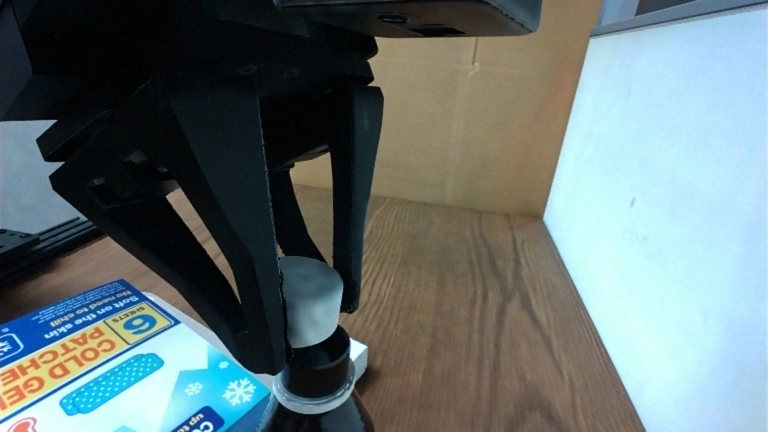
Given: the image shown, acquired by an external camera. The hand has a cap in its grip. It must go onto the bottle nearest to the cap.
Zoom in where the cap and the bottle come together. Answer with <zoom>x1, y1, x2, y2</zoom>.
<zoom>210, 202, 440, 432</zoom>
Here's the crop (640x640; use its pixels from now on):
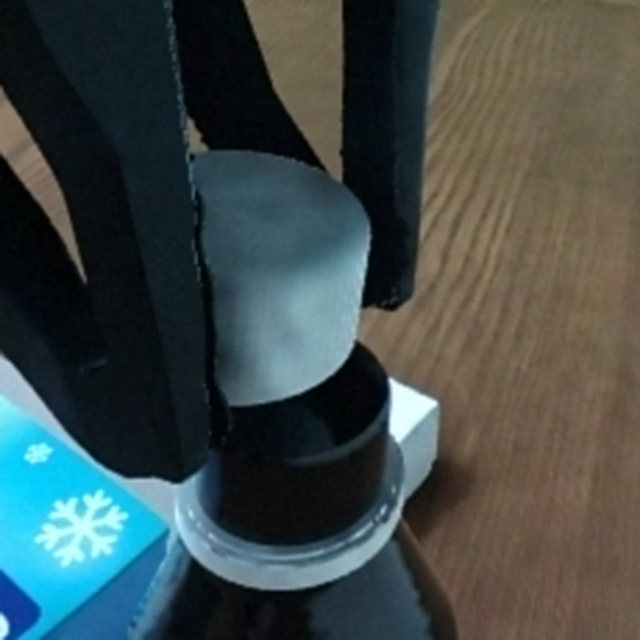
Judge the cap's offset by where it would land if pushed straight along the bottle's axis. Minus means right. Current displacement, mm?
7.7 mm
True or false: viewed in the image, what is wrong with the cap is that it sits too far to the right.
False
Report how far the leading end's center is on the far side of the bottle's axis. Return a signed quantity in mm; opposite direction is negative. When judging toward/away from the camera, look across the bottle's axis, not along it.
-1.4
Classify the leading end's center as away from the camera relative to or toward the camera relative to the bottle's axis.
toward
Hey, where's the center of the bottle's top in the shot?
[292, 385]
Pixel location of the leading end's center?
[229, 319]
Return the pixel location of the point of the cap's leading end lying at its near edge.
[225, 407]
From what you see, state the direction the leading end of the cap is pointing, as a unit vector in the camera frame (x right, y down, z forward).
[-0.19, 0.92, 0.35]
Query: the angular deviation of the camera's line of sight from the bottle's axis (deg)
49°
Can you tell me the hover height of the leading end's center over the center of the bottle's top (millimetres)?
11.9 mm
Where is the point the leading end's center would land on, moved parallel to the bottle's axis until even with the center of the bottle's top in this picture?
[230, 397]
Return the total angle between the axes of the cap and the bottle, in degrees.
6°
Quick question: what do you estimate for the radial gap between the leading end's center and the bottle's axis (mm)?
7.8 mm
